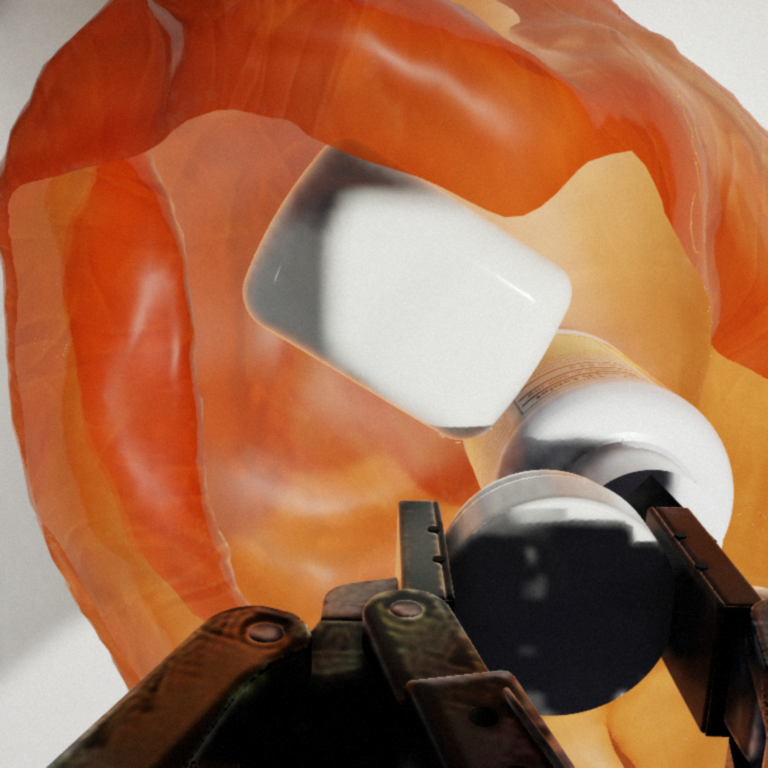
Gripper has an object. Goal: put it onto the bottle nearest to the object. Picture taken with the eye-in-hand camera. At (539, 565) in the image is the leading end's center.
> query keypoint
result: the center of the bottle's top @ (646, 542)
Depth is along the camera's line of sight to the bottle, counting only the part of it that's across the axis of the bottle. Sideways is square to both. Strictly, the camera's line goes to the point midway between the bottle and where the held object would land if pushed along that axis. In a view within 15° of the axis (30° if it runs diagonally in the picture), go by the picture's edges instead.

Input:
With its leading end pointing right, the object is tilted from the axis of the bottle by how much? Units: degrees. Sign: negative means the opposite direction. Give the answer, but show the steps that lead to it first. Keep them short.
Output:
Leading end at (539, 565)
10 mm back along its center line: (549, 591)
If it were straight, that would be at (551, 590)
The difference has a component of 1.7 px left
At about 5.93 px/mm, that's 1.7 / 5.93 = 0.3 mm
Its tail end leans asin(0.3 / 10) = 2° that way, so its leading end points right
Answer: 2
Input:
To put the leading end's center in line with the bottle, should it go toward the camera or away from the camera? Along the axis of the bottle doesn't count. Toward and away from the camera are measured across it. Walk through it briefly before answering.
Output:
Leading end at (539, 565), bottle at (646, 542)
Gap along the axis ≈ 23.3 mm
Pushed straight on, it lands at (517, 515)
Its miss has a component of 88.4 px toward the camera
Scale that way ≈ 4.49 px/mm
Offset = 88.4 / 4.49 = 19.7 mm
Answer: Away
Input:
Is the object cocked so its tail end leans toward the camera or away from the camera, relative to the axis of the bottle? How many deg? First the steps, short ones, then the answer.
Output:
Leading end at (539, 565)
10 mm back along its center line: (549, 591)
If it were straight, that would be at (551, 590)
The difference has a component of 0.0 px away from the camera
At about 5.4 px/mm, that's 0.0 / 5.4 = 0.0 mm
Its tail end leans asin(0.0 / 10) = 0° that way
Answer: 0°
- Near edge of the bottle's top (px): (609, 480)
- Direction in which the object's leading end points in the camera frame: [-0.01, -0.26, 0.97]
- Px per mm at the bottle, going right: 4.9
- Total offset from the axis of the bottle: 27.8 mm
